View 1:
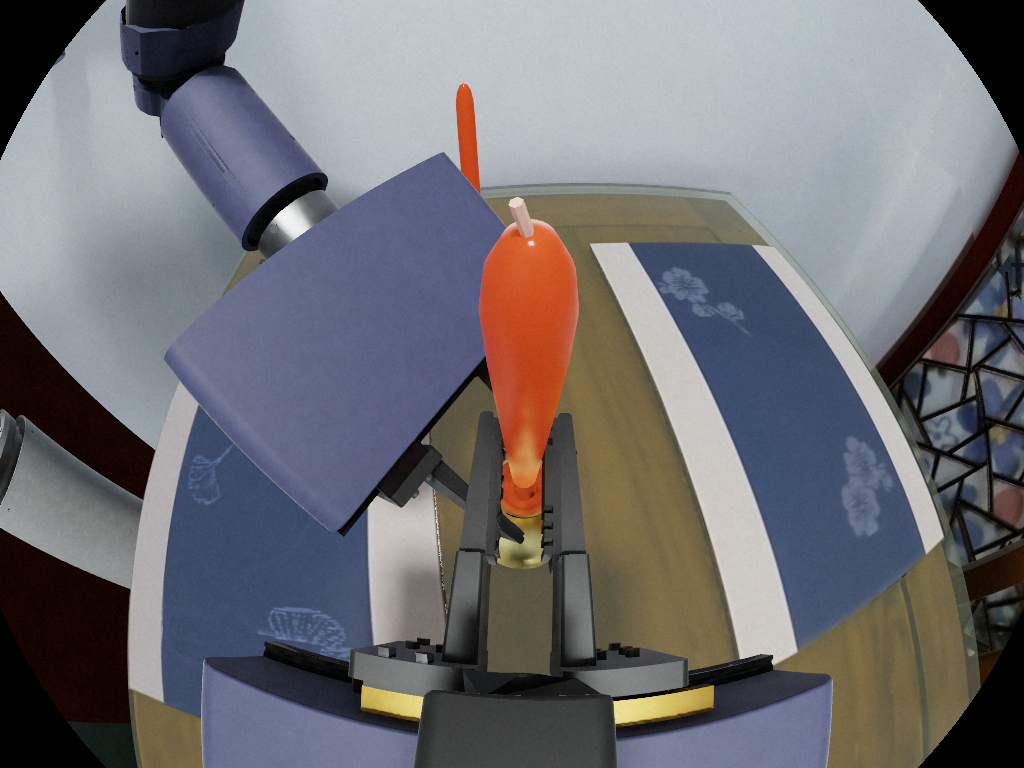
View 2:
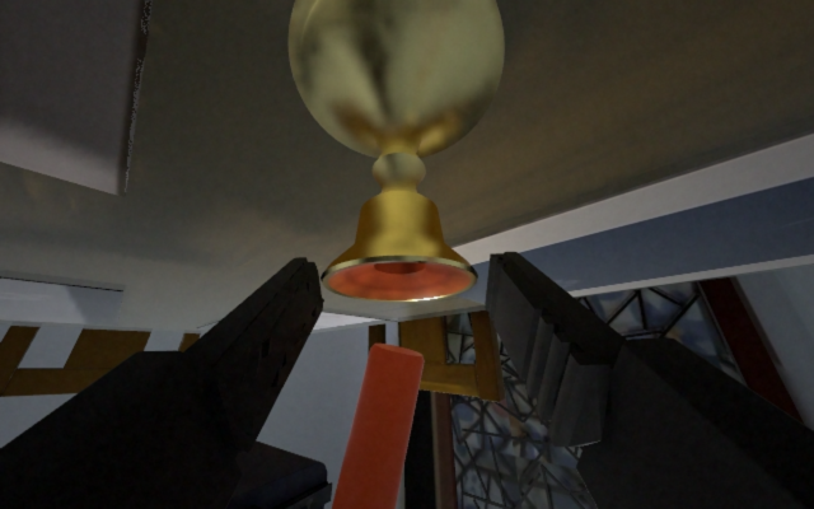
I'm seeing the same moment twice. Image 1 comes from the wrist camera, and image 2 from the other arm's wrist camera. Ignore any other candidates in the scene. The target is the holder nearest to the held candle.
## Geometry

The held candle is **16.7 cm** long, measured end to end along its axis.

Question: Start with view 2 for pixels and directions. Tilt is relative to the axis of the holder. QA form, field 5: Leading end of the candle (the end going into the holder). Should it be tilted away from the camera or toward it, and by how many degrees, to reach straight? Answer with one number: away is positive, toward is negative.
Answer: 8°
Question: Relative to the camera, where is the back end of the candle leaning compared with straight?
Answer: Away from the camera
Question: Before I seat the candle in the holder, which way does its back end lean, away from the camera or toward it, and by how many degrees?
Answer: Away from the camera, by 8 degrees.
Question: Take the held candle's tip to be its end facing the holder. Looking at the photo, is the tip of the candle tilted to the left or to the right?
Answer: To the right.
